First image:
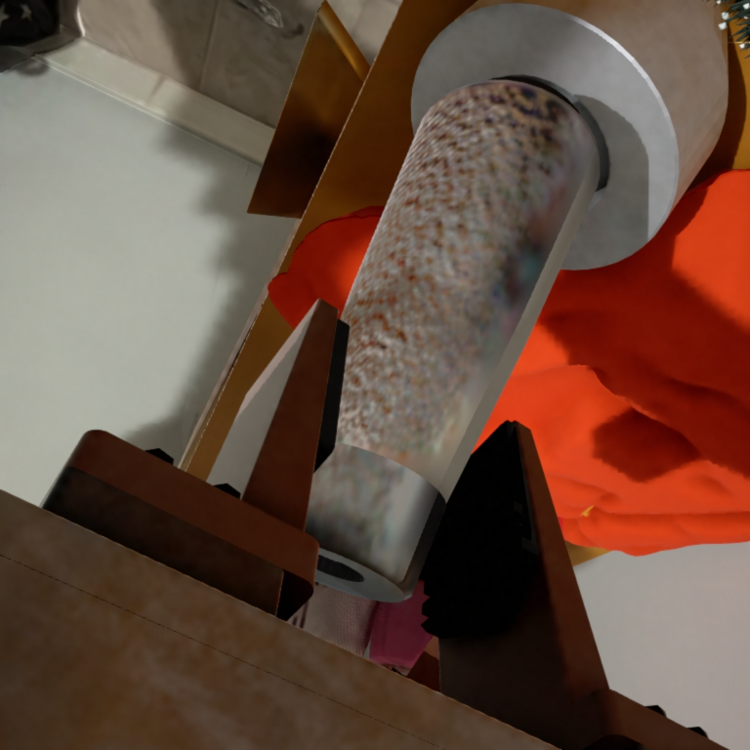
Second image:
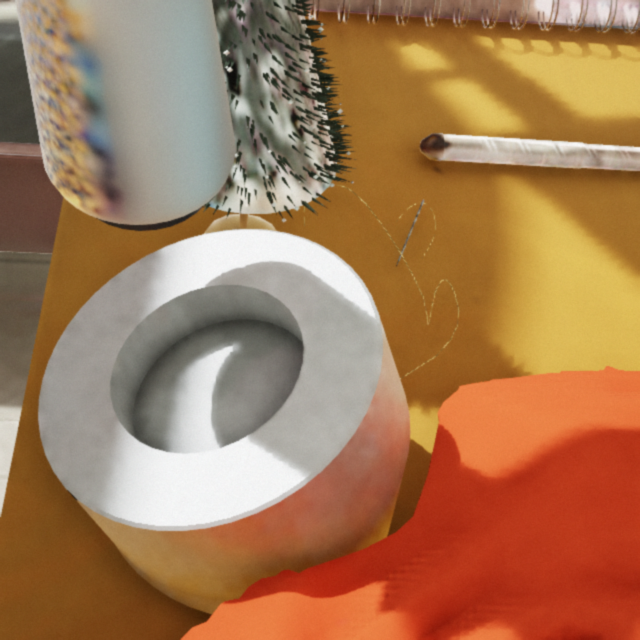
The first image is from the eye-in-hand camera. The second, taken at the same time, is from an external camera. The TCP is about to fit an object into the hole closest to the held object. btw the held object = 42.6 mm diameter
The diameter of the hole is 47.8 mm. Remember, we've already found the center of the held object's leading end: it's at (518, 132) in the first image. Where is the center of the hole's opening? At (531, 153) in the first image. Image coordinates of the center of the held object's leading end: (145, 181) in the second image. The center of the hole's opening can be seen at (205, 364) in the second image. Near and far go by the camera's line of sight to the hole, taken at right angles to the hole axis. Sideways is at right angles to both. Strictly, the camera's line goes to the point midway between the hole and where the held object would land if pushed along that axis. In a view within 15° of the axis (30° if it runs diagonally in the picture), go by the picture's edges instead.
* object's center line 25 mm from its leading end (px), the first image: (485, 208)
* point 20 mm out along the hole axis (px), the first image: (497, 191)
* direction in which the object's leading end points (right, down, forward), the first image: [0.37, -0.82, 0.44]
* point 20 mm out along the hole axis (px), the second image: (177, 314)
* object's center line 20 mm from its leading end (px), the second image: (135, 117)
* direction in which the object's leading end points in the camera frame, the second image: [-0.01, 0.60, 0.80]
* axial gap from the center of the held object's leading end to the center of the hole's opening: 32.1 mm
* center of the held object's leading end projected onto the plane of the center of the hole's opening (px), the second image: (190, 267)
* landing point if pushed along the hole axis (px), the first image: (579, 67)
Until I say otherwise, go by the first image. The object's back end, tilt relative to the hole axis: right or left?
right
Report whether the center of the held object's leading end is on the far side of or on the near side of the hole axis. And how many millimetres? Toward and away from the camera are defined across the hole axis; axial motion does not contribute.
30.9 mm to the near side
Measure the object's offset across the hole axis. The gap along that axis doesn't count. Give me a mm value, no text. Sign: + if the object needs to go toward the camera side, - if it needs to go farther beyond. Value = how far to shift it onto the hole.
-30.9
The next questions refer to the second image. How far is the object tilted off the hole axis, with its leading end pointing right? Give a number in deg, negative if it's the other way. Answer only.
-13
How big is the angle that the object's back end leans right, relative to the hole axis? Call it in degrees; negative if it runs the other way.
13
